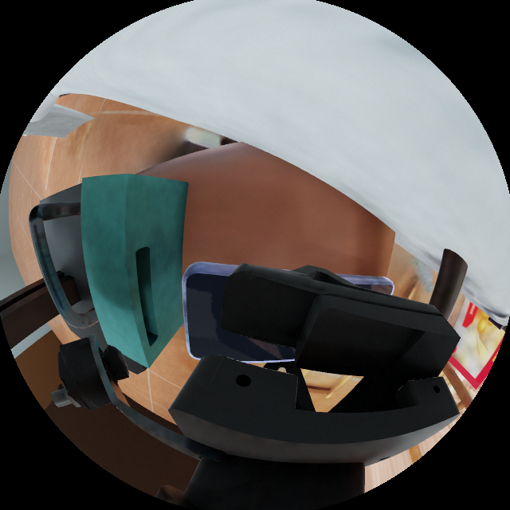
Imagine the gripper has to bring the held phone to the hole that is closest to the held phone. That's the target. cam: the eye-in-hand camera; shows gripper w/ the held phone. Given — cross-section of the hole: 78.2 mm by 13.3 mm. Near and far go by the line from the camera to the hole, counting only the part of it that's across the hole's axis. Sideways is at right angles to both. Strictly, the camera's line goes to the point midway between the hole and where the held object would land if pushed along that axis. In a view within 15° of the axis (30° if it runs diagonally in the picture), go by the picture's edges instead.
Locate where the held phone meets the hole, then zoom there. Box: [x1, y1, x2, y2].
[70, 220, 260, 410]
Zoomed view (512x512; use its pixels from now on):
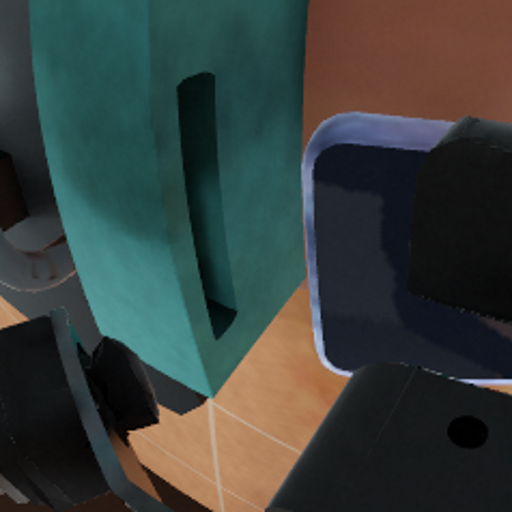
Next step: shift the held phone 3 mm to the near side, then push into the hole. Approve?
Not yet. Tilt the held phone's back end 11.2° toward the bottom of the picture and 10.9° to the near side, pivoting on its leading end. Roll it 2.1° clockwise, as seen from its back end. Then make that move, and guide it straight in.
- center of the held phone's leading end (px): (310, 261)
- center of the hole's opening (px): (208, 222)
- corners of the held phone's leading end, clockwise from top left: (311, 124), (321, 334), (316, 365), (298, 148)
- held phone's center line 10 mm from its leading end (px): (351, 266)
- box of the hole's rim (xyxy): [176, 67, 238, 343]
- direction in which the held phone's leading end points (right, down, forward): [-0.98, -0.10, -0.17]
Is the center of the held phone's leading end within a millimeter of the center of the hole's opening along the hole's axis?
no
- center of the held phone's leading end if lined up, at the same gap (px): (306, 259)
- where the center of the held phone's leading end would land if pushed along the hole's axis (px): (213, 226)
